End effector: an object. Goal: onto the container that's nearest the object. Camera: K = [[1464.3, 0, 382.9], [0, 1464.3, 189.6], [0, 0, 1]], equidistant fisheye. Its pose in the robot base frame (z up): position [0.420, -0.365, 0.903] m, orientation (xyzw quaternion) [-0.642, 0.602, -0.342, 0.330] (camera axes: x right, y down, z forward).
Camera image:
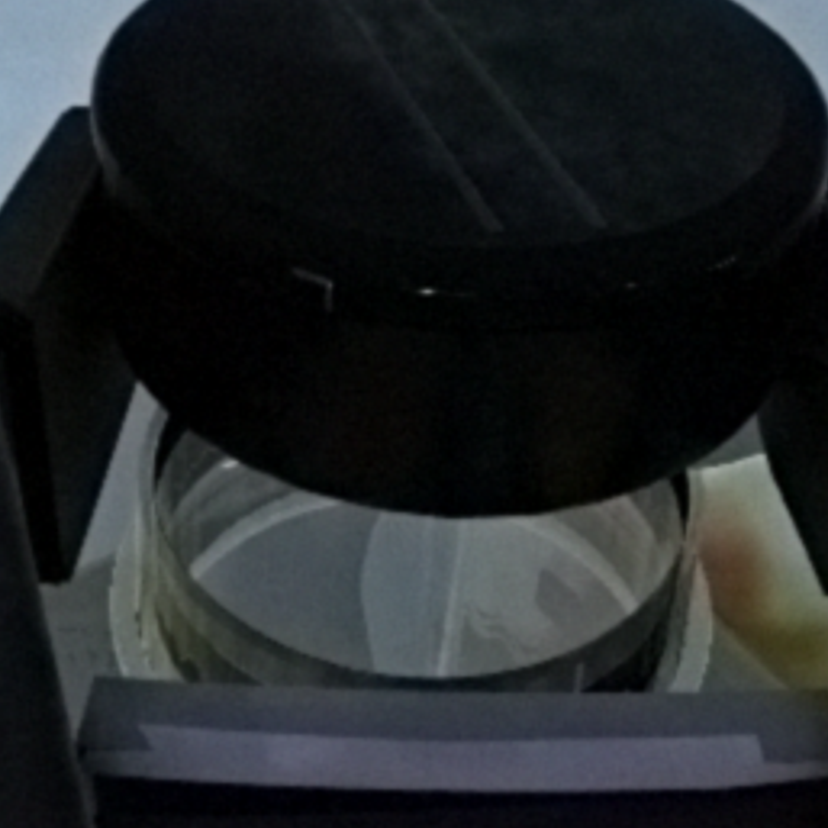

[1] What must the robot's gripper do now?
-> Shift the object 0.9 mm left and 4.1 mm closer to the camera. Then guide it straight on.
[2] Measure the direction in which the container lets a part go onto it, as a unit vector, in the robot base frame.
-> [0.00, 0.00, -1.00]
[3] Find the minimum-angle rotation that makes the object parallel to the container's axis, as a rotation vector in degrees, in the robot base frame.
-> [0, 0, 0]
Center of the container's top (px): (423, 465)
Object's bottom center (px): (450, 276)
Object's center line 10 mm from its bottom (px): (458, 171)
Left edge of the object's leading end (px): (115, 249)
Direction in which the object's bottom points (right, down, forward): [-0.04, 0.84, 0.55]
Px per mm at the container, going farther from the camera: 8.1
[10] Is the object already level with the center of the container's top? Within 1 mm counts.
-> No
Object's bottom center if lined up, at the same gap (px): (436, 307)
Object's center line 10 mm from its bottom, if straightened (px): (458, 171)
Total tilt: 0°
